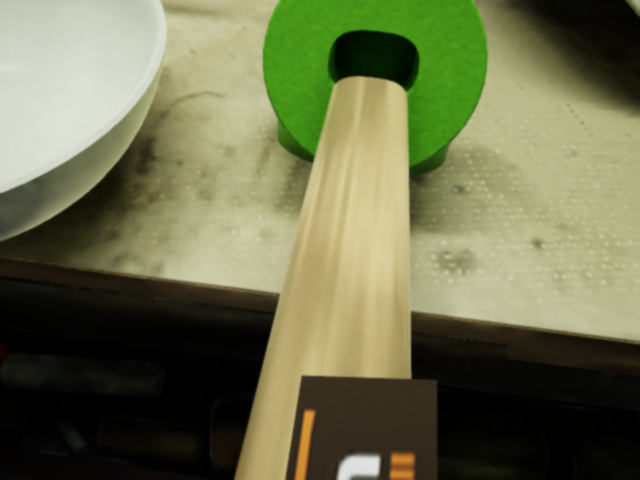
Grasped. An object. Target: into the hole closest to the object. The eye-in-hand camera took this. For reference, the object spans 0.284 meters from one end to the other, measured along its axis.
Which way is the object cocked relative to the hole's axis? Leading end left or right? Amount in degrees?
1° right
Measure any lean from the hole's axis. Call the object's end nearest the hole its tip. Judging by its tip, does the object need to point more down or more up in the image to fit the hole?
down
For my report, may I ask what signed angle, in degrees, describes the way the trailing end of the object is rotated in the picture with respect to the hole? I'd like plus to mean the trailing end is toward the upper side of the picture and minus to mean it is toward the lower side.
-9°
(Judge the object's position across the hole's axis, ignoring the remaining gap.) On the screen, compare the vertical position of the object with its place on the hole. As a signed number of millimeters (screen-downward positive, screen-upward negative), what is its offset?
+9.6 mm
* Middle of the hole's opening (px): (373, 66)
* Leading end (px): (368, 103)
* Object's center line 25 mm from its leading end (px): (364, 139)
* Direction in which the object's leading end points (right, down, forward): [0.11, -0.54, 0.83]
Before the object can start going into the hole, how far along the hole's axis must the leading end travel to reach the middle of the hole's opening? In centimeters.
Unclear from nearly end-on: roughly 0.00 to 0.90 cm. A look from the side would settle it.
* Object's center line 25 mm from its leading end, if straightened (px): (365, 125)
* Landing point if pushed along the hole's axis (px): (368, 100)
